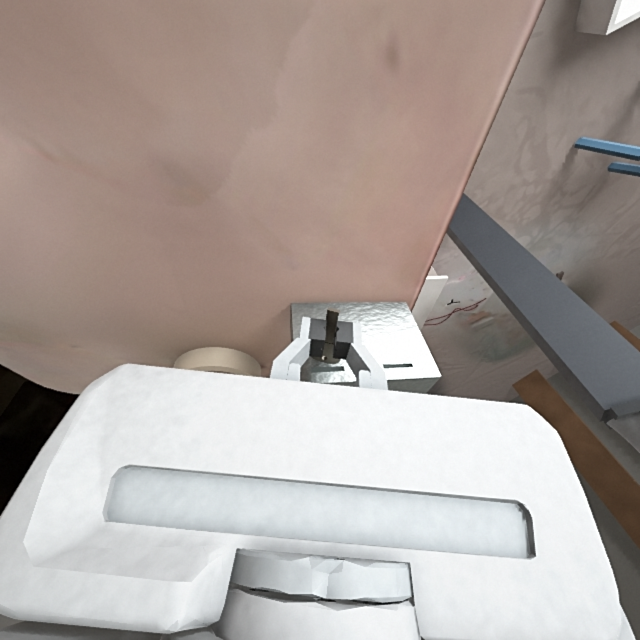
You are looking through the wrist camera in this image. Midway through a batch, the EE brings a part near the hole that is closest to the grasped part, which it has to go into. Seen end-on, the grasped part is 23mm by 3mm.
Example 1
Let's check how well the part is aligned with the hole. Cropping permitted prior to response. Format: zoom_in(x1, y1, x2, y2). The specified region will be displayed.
zoom_in(280, 290, 380, 390)
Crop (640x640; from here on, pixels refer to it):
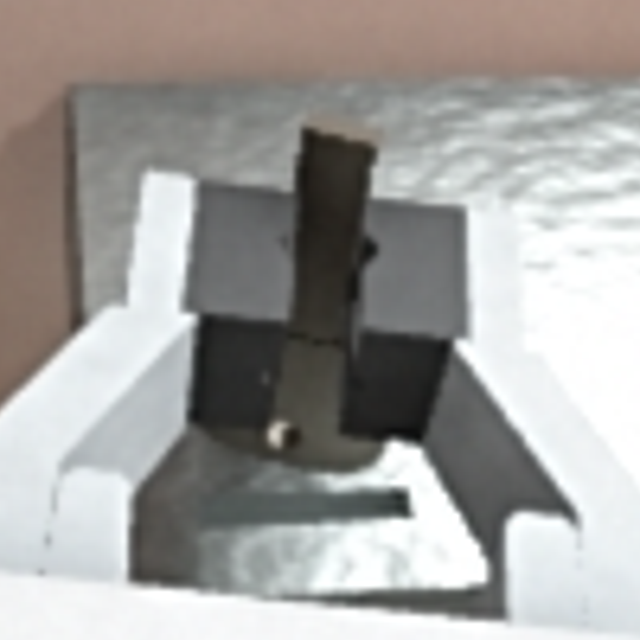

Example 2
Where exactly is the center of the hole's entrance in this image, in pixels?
x=307, y=507

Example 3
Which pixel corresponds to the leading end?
x=280, y=452

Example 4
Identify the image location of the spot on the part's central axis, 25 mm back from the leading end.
x=305, y=321

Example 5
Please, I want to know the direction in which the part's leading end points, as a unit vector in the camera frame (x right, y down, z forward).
[-0.09, 0.65, 0.75]

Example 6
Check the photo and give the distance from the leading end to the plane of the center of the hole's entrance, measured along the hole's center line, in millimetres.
2

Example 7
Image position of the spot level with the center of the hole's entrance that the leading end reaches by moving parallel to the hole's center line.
x=278, y=461

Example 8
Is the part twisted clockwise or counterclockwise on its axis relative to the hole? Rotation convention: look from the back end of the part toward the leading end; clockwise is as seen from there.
clockwise

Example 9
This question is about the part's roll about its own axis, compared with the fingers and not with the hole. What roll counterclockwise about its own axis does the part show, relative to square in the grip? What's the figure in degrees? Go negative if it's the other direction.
-10.4

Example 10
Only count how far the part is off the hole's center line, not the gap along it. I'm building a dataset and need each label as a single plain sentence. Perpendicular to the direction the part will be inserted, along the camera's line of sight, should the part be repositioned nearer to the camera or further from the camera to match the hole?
It should be repositioned nearer to the camera.
